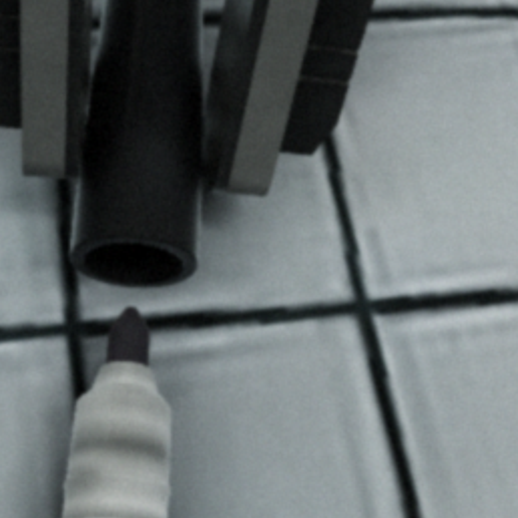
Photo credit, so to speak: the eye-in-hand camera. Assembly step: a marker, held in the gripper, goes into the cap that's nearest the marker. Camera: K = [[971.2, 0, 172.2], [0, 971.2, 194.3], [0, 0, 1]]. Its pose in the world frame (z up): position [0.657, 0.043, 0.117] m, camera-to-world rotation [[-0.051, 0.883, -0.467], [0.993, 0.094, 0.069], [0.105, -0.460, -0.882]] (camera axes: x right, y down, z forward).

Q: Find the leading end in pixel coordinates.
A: (131, 307)
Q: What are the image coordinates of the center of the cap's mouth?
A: (133, 264)
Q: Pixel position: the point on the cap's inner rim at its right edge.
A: (183, 267)
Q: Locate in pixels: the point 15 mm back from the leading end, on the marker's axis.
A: (121, 431)
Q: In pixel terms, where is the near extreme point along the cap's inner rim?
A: (135, 243)
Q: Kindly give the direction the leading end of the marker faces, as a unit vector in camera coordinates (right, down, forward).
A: [0.05, -0.86, 0.51]
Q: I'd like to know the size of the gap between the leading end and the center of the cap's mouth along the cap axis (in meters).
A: 0.0055
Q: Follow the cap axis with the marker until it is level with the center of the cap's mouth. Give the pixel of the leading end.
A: (134, 265)
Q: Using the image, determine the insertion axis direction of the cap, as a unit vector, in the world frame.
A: [-1.00, 0.00, 0.00]
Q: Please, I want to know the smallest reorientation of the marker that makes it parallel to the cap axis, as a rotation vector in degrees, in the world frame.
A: [0, 3, 0]
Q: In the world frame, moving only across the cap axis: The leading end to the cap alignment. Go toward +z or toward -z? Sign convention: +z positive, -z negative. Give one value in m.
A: 0.0003
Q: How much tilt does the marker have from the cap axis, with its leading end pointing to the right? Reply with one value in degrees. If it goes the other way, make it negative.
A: 0
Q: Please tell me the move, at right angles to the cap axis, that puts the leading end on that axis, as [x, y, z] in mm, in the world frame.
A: [0.0, -0.1, 0.3]
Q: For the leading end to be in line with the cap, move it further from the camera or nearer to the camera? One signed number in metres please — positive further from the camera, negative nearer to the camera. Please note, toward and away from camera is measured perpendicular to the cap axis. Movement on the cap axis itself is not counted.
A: -0.0003
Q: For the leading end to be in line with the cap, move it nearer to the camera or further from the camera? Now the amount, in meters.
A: 0.0003 m nearer
